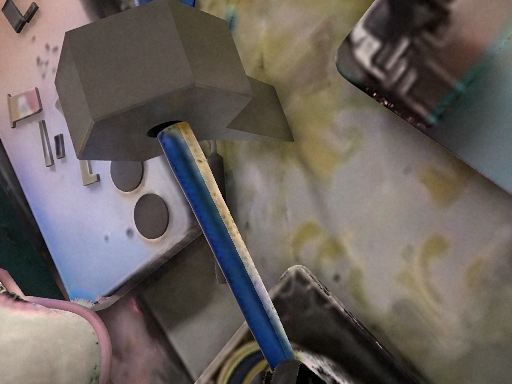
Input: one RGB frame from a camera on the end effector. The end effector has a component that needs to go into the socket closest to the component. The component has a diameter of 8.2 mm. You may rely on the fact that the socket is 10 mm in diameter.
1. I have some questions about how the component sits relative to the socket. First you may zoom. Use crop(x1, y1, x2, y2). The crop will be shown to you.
crop(20, 50, 240, 270)
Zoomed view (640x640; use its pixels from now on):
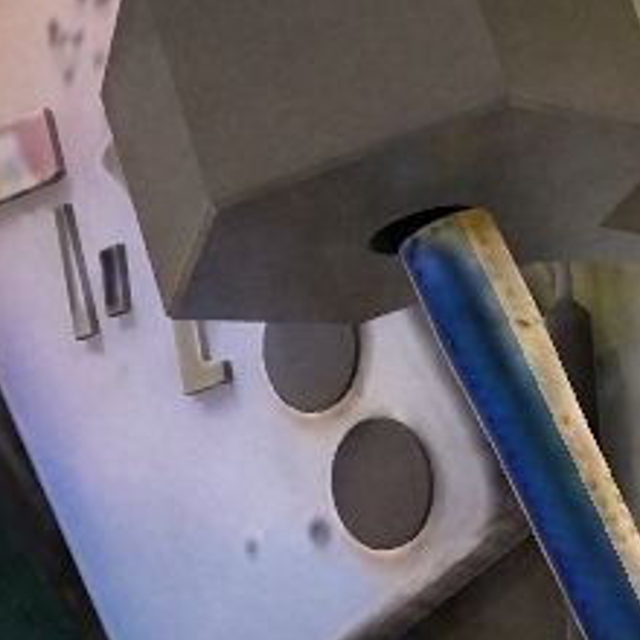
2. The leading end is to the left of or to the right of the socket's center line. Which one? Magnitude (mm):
1 mm right
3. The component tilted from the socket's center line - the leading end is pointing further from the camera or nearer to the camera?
Nearer
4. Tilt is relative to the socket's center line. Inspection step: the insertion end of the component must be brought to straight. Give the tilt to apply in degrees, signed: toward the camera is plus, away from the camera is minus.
-3°
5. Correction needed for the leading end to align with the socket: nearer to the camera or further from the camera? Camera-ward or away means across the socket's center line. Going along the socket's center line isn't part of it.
Further
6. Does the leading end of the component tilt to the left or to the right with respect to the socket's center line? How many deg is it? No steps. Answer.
7 degrees left
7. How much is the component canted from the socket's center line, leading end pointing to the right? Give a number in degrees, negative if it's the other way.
-7
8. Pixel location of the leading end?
(443, 232)
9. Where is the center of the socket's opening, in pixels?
(424, 230)
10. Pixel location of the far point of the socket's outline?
(430, 248)
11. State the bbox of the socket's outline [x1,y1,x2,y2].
[368, 205, 480, 254]
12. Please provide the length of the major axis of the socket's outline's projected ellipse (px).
116
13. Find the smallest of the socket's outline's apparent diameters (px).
38
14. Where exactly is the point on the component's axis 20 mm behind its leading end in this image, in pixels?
(548, 452)
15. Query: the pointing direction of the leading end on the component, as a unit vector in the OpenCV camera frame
[-0.43, -0.89, 0.10]
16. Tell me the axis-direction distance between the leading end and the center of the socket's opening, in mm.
3
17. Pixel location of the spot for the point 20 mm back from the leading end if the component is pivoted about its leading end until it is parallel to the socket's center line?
(519, 461)
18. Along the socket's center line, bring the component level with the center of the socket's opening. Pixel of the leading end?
(432, 198)
